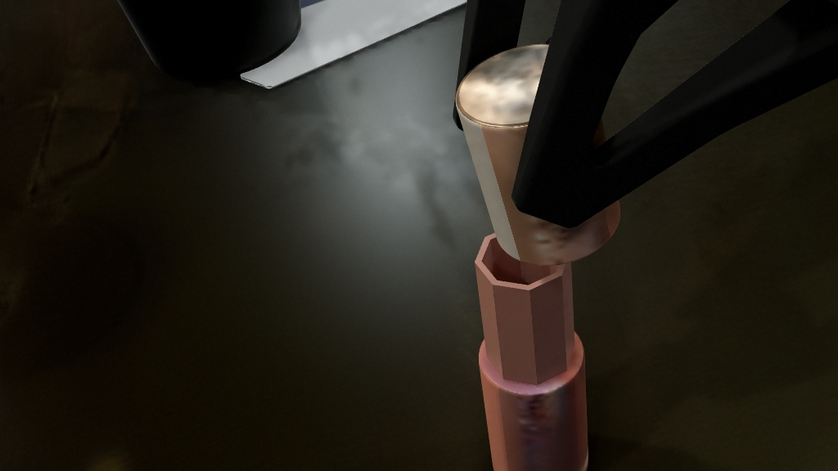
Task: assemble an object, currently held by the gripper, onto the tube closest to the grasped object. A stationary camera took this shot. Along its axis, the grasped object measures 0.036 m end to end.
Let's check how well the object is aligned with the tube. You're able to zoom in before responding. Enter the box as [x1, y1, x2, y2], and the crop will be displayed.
[440, 0, 790, 350]
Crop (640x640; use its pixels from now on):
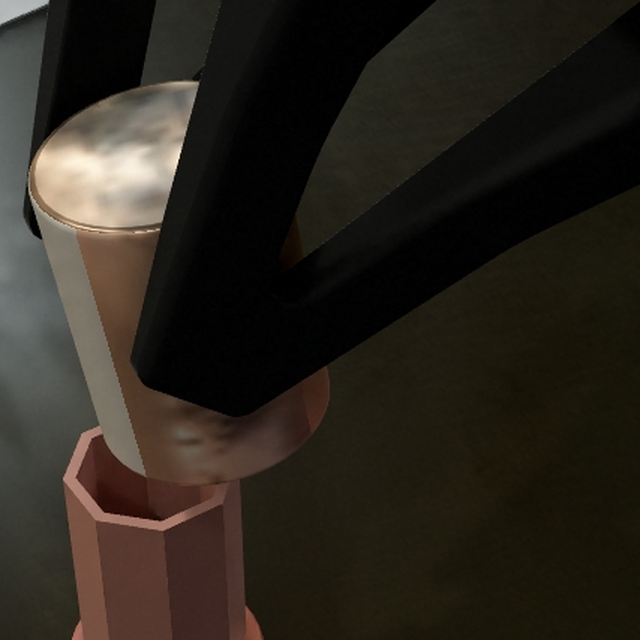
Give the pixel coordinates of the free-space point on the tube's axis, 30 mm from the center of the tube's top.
(133, 272)
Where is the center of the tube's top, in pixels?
(150, 467)
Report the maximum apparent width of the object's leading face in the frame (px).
232 px
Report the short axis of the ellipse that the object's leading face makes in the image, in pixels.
152 px
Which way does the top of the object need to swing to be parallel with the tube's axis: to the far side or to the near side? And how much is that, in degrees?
Near side, 1°
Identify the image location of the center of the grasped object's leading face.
(215, 406)
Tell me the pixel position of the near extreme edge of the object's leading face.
(222, 487)
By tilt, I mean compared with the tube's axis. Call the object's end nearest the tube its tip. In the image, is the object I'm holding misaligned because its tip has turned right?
Yes
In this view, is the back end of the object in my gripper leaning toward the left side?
Yes
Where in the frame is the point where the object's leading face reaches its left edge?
(102, 426)
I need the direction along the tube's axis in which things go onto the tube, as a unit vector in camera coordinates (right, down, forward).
[0.12, 0.72, 0.68]
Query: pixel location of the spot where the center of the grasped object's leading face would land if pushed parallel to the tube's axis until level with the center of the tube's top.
(219, 486)
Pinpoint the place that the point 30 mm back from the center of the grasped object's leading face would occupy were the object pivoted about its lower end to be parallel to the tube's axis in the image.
(203, 194)
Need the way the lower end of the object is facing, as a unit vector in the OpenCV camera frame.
[0.26, 0.72, 0.65]
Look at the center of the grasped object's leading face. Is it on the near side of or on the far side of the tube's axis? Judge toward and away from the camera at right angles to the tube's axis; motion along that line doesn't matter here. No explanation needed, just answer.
Near side
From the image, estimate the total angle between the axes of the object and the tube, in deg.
8°
